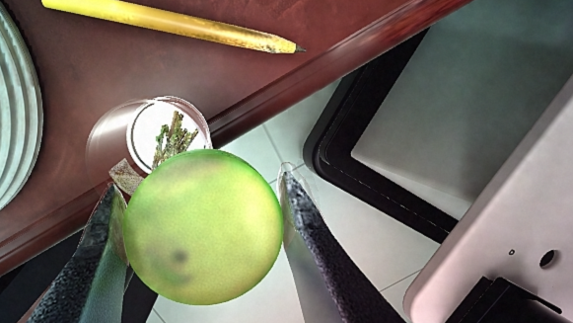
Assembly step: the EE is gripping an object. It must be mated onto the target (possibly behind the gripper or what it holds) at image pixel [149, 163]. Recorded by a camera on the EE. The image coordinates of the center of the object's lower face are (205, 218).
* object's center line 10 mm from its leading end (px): (206, 227)
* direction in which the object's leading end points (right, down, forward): [-0.12, -0.26, 0.96]
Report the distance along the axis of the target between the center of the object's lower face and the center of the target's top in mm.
Hard to tell from nearly end-on: about 2 to 15 mm. A look from the side would settle it.
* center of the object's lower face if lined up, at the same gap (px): (145, 170)
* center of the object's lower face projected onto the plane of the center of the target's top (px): (204, 208)
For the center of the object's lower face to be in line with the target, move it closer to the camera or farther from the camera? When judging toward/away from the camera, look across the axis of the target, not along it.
closer
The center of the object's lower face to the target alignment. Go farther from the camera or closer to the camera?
closer
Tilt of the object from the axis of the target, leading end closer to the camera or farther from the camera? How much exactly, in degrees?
4° farther
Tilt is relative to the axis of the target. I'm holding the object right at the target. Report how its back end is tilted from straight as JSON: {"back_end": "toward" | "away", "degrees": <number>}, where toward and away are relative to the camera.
{"back_end": "toward", "degrees": 4}
